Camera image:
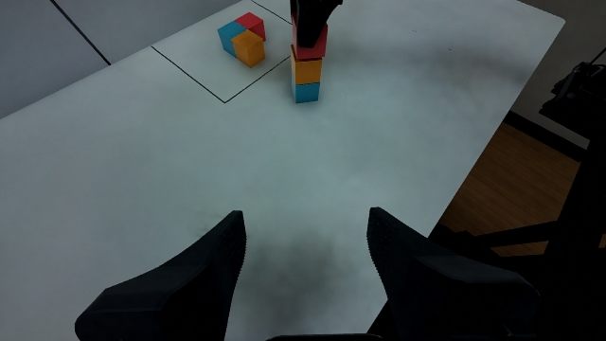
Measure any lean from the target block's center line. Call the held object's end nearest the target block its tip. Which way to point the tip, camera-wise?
Away from the camera.

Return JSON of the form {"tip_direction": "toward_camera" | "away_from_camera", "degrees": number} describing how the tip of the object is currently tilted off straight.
{"tip_direction": "toward_camera", "degrees": 4}

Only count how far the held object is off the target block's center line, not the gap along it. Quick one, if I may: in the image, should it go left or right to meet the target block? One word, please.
left
